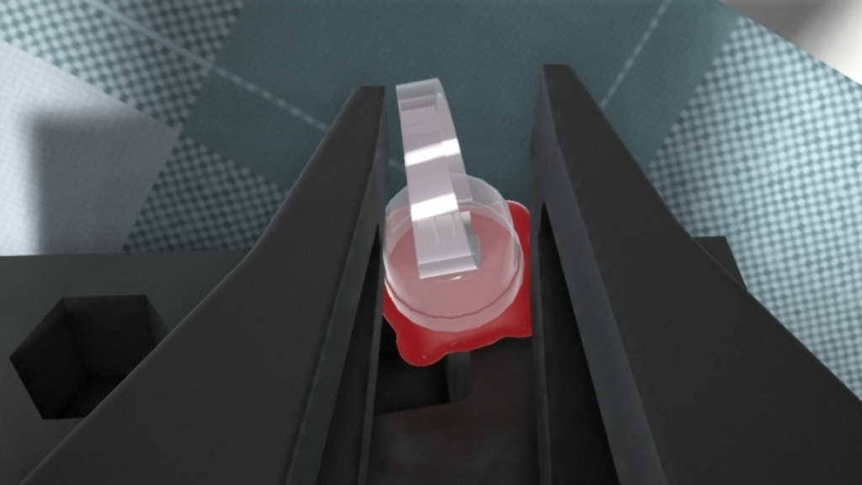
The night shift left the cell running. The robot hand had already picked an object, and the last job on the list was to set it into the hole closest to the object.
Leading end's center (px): (459, 282)
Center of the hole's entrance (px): (389, 341)
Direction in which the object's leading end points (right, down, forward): [0.14, 0.53, 0.84]
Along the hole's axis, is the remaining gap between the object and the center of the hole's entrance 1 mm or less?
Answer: No
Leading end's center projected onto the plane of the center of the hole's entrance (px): (447, 339)
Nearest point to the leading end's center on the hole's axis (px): (395, 283)
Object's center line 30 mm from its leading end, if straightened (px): (494, 97)
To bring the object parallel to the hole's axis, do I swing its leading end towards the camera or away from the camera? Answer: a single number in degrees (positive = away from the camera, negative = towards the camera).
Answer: -10
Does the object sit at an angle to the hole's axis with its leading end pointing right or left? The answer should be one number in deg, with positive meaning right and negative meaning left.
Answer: 12
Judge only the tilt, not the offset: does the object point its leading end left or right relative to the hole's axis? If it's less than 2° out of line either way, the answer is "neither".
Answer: Right
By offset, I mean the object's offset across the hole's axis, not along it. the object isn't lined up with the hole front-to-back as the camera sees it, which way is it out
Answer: back, away from the camera
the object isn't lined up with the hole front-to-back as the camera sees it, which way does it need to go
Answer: forward, toward the camera
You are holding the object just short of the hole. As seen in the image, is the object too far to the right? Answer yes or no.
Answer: Yes
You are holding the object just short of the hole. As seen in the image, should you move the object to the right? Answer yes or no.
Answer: No
